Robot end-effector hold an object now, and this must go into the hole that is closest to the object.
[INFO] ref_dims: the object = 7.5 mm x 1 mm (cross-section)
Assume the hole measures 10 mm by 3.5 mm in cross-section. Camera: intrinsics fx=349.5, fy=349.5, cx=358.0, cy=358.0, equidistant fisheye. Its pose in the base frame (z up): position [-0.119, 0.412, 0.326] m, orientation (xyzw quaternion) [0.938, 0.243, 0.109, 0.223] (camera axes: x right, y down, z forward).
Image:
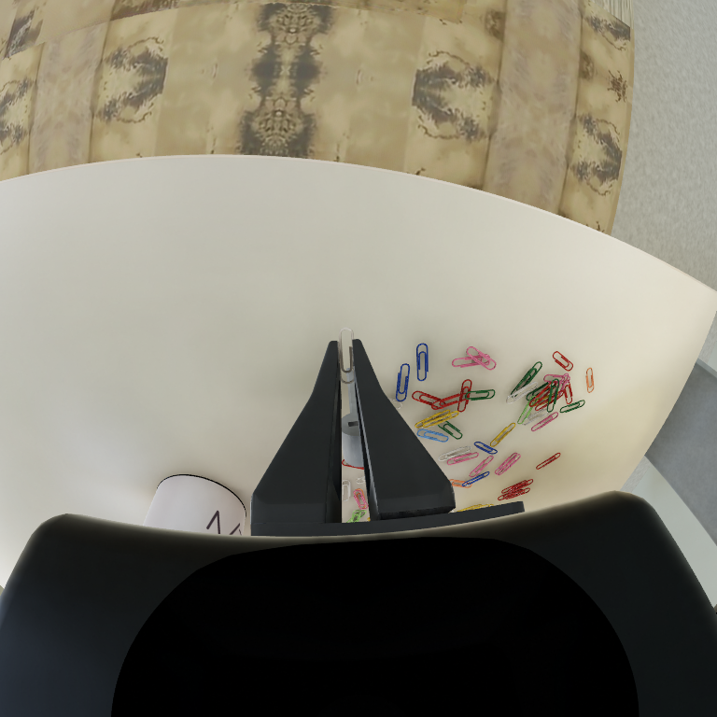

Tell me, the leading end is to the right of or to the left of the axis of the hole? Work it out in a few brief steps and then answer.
Leading end at [348, 383], hole at [357, 423]
Gap along the axis ≈ 23.2 mm
Pushed straight in, it lands at [353, 423]
Its miss has a component of 4.4 px to the left
Scale that way ≈ 2.07 px/mm
Offset = 4.4 / 2.07 = 2.1 mm
Answer: left

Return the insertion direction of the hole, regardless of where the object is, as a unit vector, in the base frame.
[0.59, -0.81, 0.00]

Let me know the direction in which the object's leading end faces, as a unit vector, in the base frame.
[0.54, -0.84, 0.01]

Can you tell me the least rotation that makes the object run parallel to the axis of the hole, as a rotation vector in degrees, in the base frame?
[0, 0, 3]

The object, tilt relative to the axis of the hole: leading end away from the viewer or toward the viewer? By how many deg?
0 degrees

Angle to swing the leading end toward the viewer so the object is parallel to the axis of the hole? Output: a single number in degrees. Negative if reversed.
0

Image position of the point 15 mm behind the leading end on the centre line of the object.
[345, 353]

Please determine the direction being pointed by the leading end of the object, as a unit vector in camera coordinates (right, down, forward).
[0.04, 0.88, 0.47]
